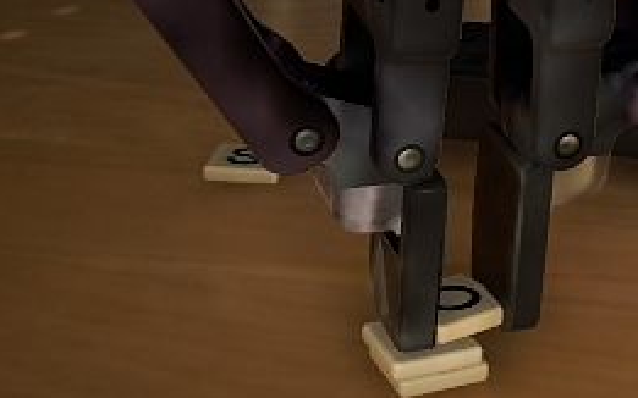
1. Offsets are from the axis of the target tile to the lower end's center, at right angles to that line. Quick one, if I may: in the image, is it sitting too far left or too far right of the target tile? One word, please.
right
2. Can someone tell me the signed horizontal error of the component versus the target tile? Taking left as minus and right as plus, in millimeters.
+5.7 mm
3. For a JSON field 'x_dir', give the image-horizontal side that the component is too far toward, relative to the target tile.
right
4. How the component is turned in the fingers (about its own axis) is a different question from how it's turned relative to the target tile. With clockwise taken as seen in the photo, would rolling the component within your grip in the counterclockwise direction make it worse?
Yes
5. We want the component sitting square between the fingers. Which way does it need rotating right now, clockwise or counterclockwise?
It needs rotating clockwise, by 16°.
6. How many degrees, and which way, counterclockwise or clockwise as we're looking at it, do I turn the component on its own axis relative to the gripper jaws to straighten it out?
16 degrees clockwise
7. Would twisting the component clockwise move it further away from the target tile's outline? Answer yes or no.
No
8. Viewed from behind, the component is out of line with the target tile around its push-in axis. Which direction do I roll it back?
Clockwise
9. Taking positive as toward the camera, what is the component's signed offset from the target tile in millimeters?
-4.0 mm
